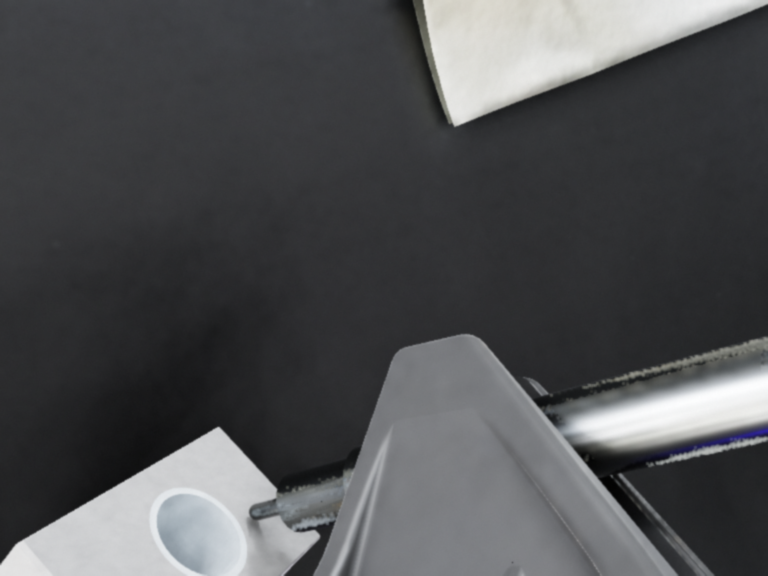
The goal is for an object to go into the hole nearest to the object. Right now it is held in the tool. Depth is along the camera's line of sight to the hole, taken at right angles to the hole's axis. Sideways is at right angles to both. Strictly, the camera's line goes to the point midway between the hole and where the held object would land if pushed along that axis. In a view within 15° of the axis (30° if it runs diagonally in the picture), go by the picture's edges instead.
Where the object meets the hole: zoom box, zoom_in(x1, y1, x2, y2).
zoom_in(100, 296, 380, 576)
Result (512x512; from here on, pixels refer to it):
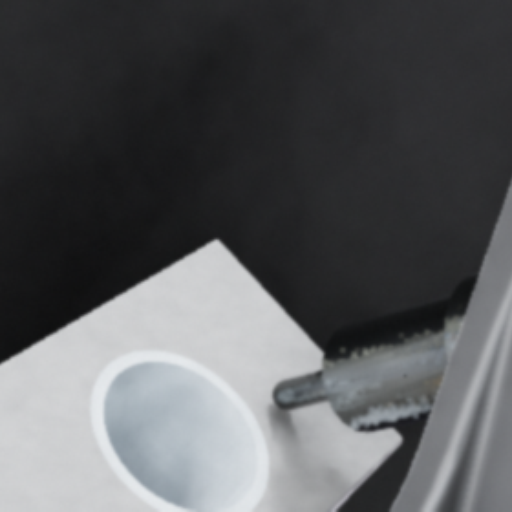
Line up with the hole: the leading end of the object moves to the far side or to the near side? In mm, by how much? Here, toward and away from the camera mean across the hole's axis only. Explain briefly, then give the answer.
Leading end at (277, 397), hole at (182, 434)
Gap along the axis ≈ 0.8 mm
Pushed straight in, it lands at (271, 403)
Its miss has a component of 83.1 px to the far side
Scale that way ≈ 9.18 px/mm
Offset = 83.1 / 9.18 = 9.1 mm
Answer: 9.1 mm to the near side
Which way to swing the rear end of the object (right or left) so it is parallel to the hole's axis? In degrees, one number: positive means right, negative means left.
-22
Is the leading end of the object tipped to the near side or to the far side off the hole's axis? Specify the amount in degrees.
15° to the far side
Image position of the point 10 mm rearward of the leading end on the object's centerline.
(369, 374)
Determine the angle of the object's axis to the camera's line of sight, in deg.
43
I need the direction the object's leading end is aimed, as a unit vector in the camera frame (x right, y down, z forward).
[-0.76, 0.31, 0.58]
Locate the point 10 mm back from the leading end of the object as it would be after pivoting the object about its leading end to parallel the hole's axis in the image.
(351, 316)
